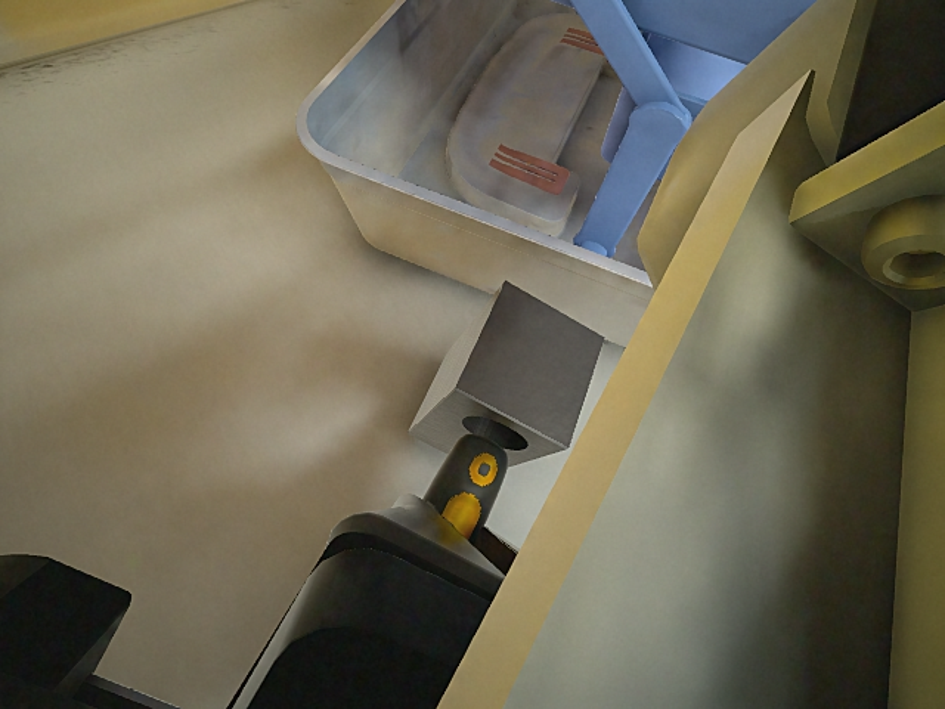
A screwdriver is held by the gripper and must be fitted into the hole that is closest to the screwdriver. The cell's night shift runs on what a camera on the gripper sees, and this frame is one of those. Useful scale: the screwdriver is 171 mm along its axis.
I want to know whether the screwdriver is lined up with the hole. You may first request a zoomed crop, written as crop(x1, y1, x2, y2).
crop(400, 380, 560, 540)
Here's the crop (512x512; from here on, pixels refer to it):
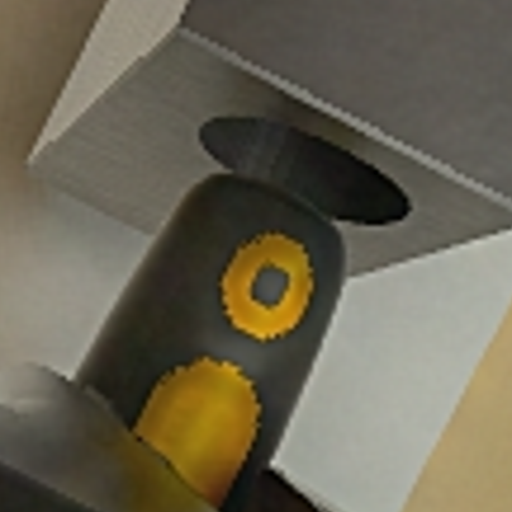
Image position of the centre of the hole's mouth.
[302, 172]
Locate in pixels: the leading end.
[286, 191]
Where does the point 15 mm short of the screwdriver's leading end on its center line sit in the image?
[202, 357]
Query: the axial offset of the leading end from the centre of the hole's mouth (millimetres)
2
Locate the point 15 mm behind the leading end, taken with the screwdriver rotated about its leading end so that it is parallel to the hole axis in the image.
[216, 360]
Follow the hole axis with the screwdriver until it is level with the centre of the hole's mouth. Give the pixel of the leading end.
[294, 170]
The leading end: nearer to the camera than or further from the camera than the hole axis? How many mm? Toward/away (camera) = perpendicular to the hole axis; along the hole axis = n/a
0 mm
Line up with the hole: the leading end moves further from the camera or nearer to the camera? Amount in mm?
0 mm
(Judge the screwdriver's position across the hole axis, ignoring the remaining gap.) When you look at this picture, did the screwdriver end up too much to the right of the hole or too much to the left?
left
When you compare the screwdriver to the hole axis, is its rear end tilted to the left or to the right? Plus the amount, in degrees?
4° left
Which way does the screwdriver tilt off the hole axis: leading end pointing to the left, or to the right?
Right
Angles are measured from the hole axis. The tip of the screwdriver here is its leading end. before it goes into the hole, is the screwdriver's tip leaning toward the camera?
yes
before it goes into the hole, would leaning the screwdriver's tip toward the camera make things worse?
yes
